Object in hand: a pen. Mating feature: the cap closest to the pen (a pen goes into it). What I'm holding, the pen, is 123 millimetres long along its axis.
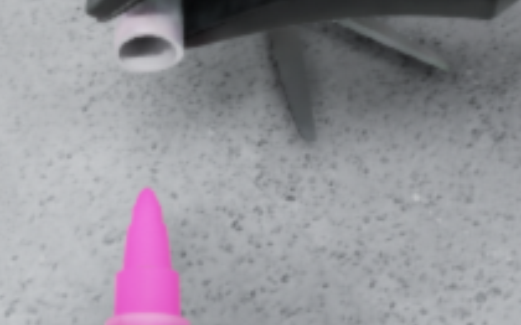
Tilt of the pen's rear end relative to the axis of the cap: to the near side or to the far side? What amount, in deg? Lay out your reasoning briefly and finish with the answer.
If it were straight, the pen would be seen about 68° from end-on
It's seen about 66° from end-on
Its rear end leans 68 - 66 = 2° to the near side, so its leading end points to the far side
Answer: near side, 2°

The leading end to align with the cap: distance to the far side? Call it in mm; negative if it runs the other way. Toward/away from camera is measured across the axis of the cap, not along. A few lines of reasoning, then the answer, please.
Leading end at [147, 188], cap at [147, 53]
Gap along the axis ≈ 30.0 mm
Pushed straight in, it lands at [146, 62]
Its miss has a component of 8.7 px to the far side
Scale that way ≈ 2.71 px/mm
Offset = 8.7 / 2.71 = 3.2 mm
Answer: -3.2
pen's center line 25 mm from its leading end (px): [147, 320]
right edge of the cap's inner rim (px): [176, 53]
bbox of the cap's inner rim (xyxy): [119, 35, 176, 70]
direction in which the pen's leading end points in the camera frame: [0.01, -0.88, 0.47]
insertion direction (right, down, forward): [0.01, -0.90, 0.44]
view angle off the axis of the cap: 54°
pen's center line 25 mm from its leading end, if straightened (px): [147, 321]
